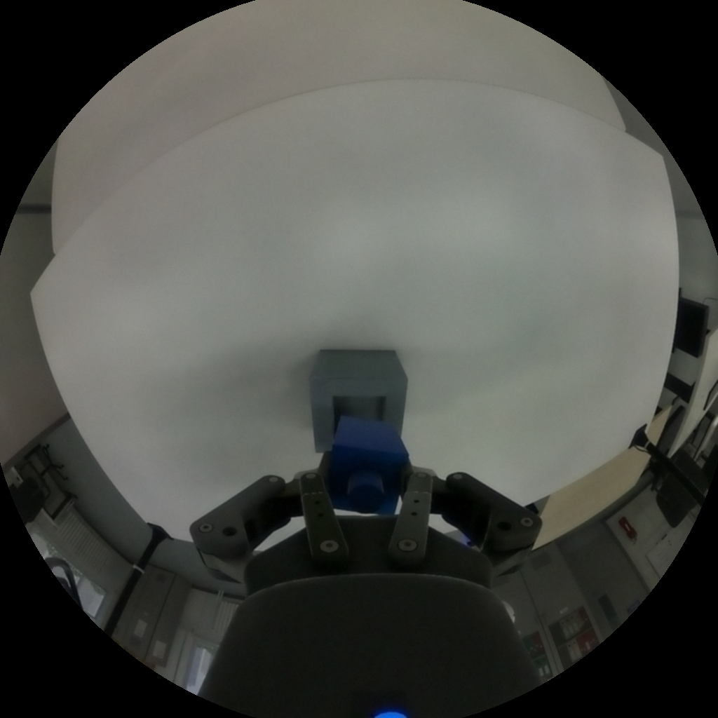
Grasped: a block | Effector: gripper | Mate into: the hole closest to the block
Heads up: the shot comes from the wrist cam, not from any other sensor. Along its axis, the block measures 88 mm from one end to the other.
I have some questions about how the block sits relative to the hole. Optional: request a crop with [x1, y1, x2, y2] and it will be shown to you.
[250, 330, 460, 540]
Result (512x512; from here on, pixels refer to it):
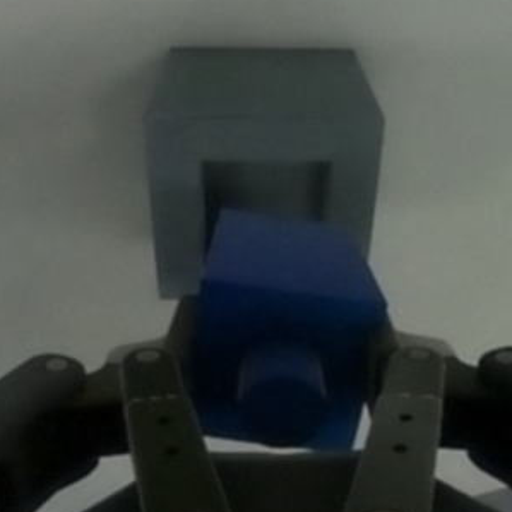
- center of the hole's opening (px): (264, 216)
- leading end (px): (276, 278)
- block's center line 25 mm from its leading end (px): (277, 305)
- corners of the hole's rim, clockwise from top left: (198, 160), (332, 160), (324, 266), (202, 266)
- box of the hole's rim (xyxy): [198, 160, 332, 266]
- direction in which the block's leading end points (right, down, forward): [0.00, -0.02, 1.00]
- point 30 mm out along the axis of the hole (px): (265, 263)
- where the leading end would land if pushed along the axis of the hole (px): (273, 216)
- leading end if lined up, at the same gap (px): (266, 279)
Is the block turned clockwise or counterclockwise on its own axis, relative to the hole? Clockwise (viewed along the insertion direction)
clockwise
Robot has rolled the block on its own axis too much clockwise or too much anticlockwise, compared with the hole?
clockwise
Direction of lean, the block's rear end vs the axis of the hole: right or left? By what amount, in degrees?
0°
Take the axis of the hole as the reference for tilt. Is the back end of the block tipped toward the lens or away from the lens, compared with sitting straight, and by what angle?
Toward the lens, 20°
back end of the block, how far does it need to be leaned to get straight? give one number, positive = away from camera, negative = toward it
+20°
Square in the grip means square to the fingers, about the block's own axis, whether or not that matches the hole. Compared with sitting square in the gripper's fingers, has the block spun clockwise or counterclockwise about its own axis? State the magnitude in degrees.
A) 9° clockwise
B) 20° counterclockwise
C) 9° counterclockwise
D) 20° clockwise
A
